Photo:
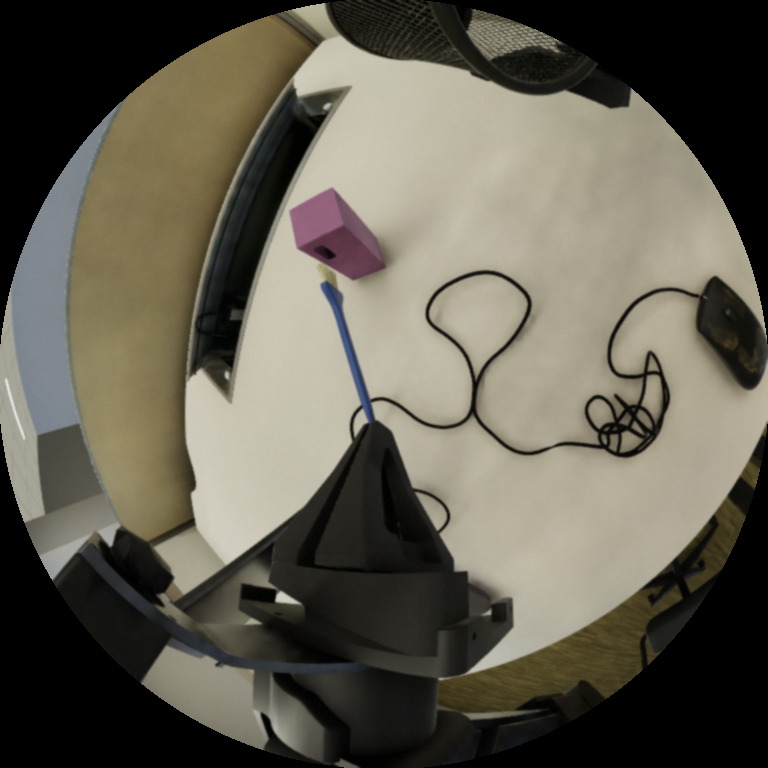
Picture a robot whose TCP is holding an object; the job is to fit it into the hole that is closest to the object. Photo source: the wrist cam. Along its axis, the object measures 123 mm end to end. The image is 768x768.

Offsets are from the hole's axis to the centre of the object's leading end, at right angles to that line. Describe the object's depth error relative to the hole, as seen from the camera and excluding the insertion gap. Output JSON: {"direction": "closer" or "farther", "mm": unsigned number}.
{"direction": "closer", "mm": 5.1}
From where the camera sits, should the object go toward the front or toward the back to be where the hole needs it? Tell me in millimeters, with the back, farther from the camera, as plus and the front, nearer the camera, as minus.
+5.1 mm
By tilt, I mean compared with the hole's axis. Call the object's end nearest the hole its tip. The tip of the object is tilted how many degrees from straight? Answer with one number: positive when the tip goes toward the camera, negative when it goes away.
-14°
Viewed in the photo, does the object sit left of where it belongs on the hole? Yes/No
Yes
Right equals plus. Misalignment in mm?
-2.4 mm
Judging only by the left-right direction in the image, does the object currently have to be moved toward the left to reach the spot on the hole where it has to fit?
No
